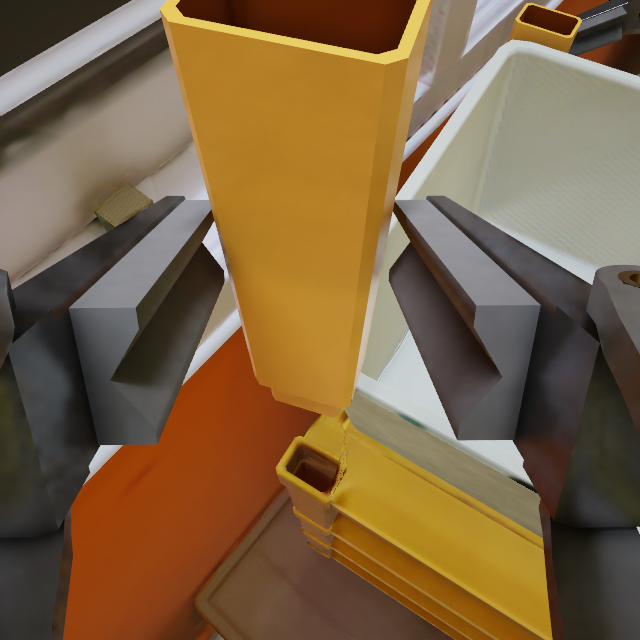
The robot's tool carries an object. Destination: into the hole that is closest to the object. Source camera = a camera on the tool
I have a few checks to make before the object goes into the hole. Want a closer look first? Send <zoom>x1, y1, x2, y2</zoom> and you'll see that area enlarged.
<zoom>110, 170, 440, 500</zoom>
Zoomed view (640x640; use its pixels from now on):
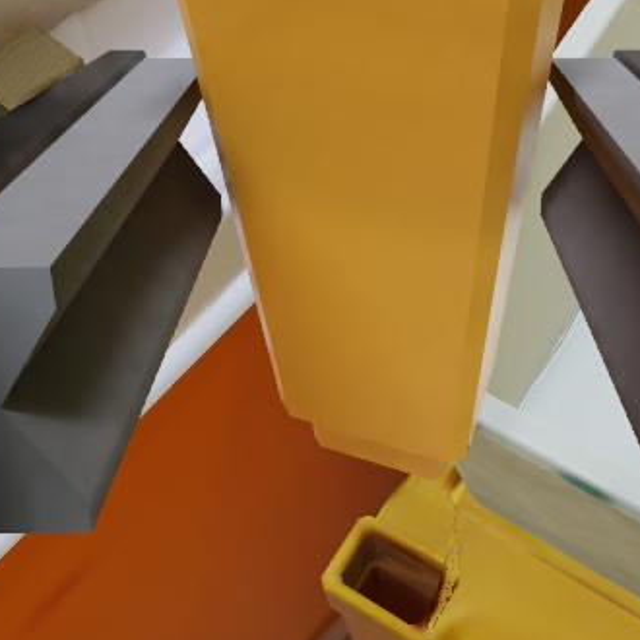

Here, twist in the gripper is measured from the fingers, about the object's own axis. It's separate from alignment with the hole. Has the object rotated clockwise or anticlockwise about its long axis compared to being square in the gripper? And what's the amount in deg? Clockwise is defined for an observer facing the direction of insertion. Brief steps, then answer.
Across its bottom, its midline runs from (326, 406) to (453, 444)
Square in the fingers, that would run from (322, 426) to (456, 424)
So it's rolled about 19° clockwise
Final answer: Clockwise, 19°

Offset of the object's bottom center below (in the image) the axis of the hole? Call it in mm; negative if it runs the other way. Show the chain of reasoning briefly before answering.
Bottom at (389, 425), hole at (390, 578)
Gap along the axis ≈ 119.7 mm
Pushed straight in, it lands at (401, 566)
Its miss has a component of 12.7 px toward the top of the picture
Scale that way ≈ 3.39 px/mm
Offset = 12.7 / 3.39 = 3.7 mm
Final answer: -3.7

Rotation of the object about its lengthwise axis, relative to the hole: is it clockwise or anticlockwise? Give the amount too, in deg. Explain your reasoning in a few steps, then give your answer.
Across its bottom, its midline runs from (326, 406) to (453, 444)
Matched to the hole, that would run from (333, 393) to (447, 459)
So it's rolled about 14° anticlockwise
Final answer: Anticlockwise, 14°

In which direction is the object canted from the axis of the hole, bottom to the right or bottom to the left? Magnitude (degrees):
Left, 1°

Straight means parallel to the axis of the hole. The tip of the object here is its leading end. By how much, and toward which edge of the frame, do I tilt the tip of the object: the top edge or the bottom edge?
2° toward the top edge
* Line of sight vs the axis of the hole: 12°
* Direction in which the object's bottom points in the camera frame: [-0.01, 0.50, 0.87]
